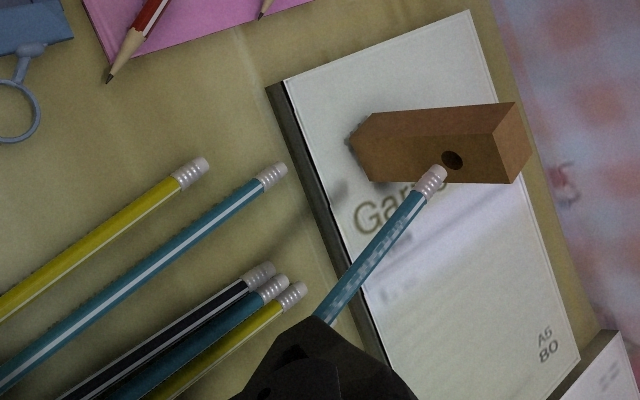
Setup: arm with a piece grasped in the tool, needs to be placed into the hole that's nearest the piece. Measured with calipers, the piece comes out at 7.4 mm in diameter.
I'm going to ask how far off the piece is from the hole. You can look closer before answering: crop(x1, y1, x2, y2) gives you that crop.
crop(370, 110, 490, 230)
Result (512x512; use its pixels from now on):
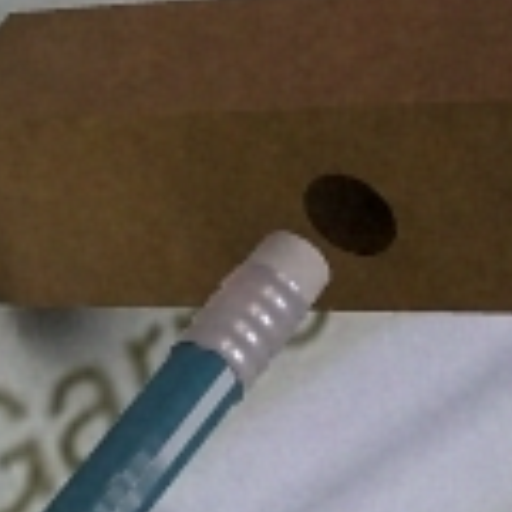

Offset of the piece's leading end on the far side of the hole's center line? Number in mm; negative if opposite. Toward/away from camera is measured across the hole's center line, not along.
-4.8

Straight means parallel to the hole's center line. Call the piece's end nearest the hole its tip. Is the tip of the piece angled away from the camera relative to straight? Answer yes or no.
no
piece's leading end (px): [299, 256]
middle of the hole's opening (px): [349, 215]
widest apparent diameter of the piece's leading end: 77 px
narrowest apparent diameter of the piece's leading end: 45 px
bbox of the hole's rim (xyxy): [303, 173, 396, 255]
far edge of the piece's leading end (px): [285, 275]
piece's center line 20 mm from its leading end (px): [174, 412]
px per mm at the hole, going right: 11.3
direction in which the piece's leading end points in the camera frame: [0.59, -0.66, 0.46]

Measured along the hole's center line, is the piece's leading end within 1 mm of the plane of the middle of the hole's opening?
no
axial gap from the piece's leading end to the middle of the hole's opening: 11.6 mm
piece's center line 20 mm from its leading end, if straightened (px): [184, 404]
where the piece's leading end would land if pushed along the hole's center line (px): [361, 177]
